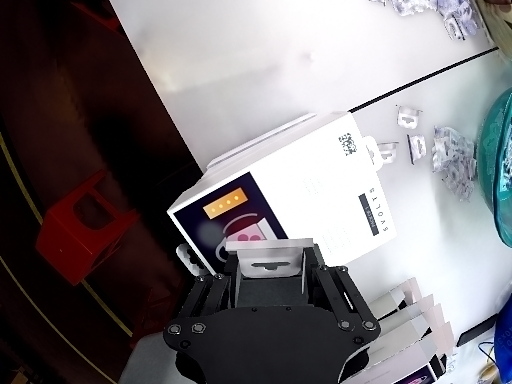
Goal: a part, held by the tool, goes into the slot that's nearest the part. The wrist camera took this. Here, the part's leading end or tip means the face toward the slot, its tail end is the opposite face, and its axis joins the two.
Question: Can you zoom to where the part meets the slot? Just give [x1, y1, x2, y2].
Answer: [240, 200, 340, 300]
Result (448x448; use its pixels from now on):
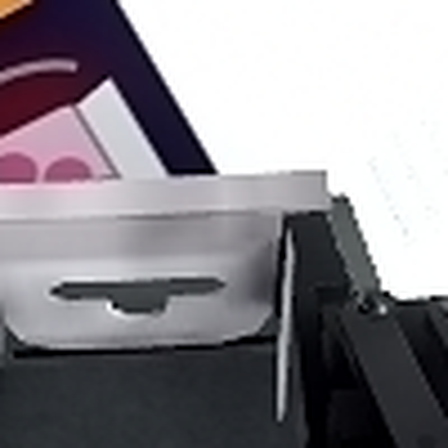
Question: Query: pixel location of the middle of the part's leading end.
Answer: (139, 343)
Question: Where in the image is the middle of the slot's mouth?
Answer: (144, 348)
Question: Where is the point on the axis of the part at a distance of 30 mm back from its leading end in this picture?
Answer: (134, 213)
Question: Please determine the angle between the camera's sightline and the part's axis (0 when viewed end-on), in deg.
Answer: 36 deg
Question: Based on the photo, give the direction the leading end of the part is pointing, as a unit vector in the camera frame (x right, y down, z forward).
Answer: [0.07, 0.81, 0.58]
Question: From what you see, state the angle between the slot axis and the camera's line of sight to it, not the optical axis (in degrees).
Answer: 52 deg
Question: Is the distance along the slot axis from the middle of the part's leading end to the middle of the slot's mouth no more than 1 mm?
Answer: Yes
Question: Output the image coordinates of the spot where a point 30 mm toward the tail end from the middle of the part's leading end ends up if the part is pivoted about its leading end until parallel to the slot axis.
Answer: (129, 174)
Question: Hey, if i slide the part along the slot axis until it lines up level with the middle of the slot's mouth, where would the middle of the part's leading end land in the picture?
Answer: (140, 346)
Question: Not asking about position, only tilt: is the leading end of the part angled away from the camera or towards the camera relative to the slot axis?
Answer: Away
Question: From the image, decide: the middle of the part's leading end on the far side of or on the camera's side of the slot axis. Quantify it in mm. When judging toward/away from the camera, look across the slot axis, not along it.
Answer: Far side, 0.4 mm
